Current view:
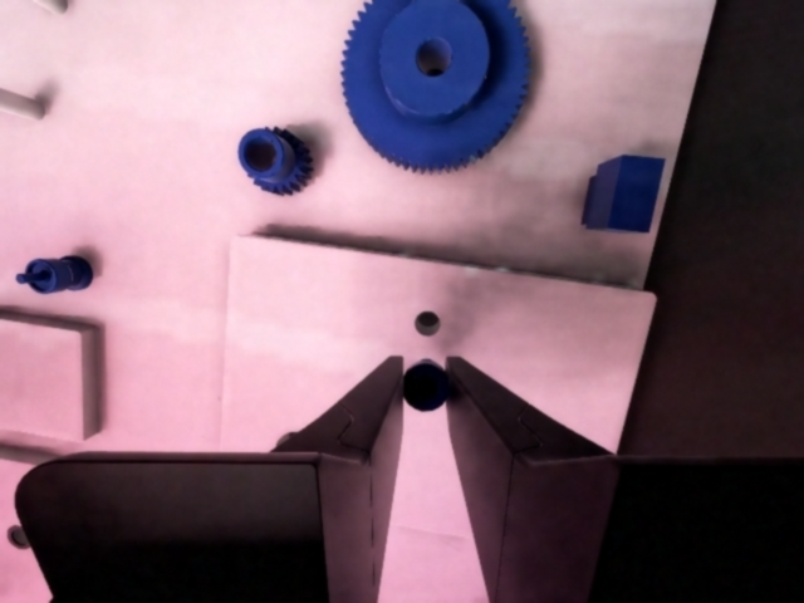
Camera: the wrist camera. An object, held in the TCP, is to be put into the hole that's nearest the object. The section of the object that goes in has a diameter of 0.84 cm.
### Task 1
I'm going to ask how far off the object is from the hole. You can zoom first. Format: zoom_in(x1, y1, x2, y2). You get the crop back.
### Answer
zoom_in(340, 270, 500, 430)
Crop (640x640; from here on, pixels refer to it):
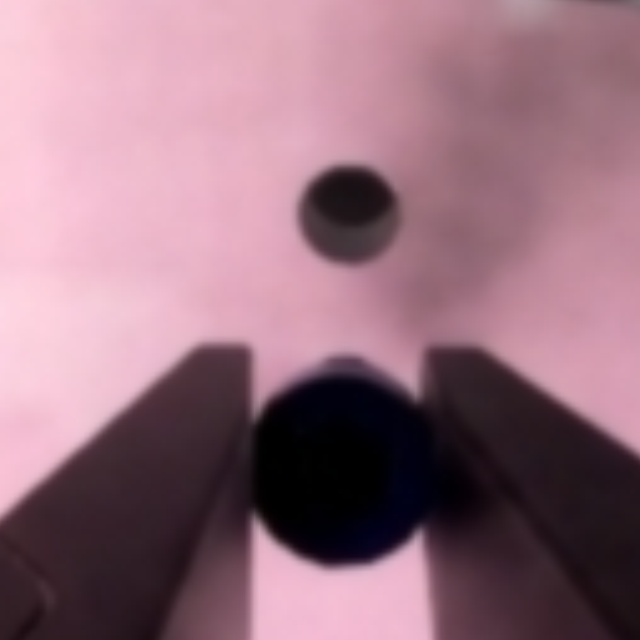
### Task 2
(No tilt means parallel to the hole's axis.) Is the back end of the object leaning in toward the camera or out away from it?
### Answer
toward
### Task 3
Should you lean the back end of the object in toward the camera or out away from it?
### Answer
away
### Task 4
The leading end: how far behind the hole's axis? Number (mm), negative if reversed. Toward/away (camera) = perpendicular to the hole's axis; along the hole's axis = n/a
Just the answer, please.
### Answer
+14.2
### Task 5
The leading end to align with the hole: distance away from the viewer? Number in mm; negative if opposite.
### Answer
-14.2
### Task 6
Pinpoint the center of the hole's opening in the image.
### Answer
[349, 215]
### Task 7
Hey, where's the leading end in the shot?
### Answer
[345, 403]
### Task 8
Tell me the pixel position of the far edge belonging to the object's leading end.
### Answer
[342, 453]
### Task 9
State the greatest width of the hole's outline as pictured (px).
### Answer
101 px
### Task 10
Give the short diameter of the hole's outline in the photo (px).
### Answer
97 px
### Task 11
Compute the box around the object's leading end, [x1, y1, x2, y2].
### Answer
[296, 354, 394, 452]
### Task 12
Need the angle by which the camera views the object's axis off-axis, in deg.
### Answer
8°
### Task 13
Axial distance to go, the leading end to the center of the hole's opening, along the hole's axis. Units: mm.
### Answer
Unclear from nearly end-on: probably 4 to 19 mm. A side view would settle it.
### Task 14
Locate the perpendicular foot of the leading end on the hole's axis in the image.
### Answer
[348, 240]
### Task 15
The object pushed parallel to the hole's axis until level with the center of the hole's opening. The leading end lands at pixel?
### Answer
[347, 367]
